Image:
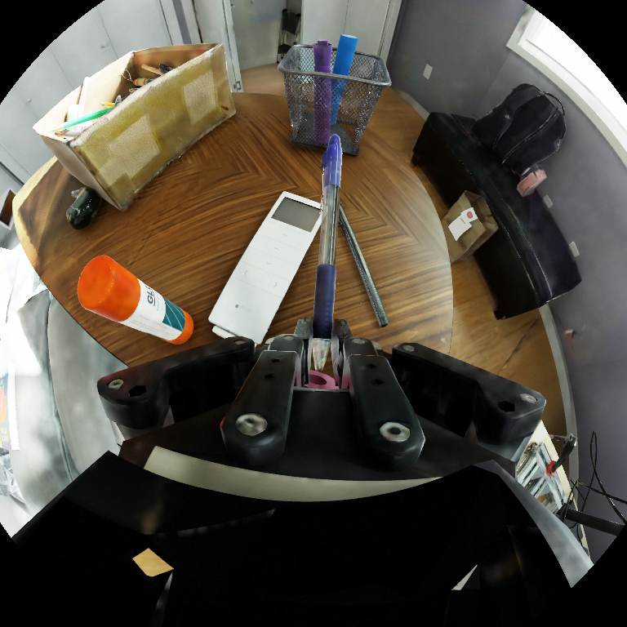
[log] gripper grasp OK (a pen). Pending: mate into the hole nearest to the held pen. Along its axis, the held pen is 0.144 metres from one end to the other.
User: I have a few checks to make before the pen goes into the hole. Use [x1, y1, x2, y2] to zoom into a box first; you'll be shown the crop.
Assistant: [280, 290, 390, 400]
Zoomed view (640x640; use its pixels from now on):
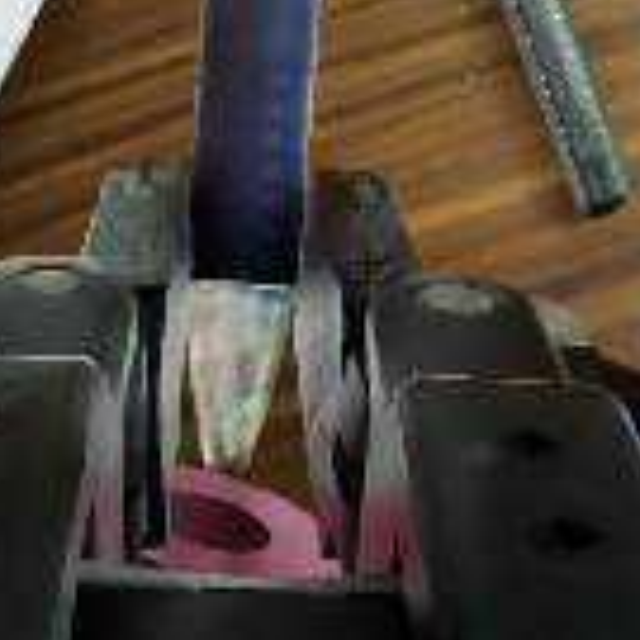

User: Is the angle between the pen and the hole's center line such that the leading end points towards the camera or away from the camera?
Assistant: Towards

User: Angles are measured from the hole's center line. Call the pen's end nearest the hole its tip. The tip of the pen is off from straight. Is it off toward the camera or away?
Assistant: toward

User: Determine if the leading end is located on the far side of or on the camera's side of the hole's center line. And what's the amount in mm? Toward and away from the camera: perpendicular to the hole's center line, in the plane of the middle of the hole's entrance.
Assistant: Far side, 3.4 mm

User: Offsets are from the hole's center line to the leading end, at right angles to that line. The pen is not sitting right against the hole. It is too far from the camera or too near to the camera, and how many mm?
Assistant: Too far from the camera, by 3.4 mm.

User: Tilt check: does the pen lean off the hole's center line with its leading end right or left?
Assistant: Right

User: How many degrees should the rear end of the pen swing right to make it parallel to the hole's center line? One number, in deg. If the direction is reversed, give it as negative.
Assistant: 13
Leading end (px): (225, 472)
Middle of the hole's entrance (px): (209, 521)
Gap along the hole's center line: 4.0 mm
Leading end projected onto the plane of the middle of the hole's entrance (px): (213, 509)
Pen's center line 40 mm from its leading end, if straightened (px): (351, 70)
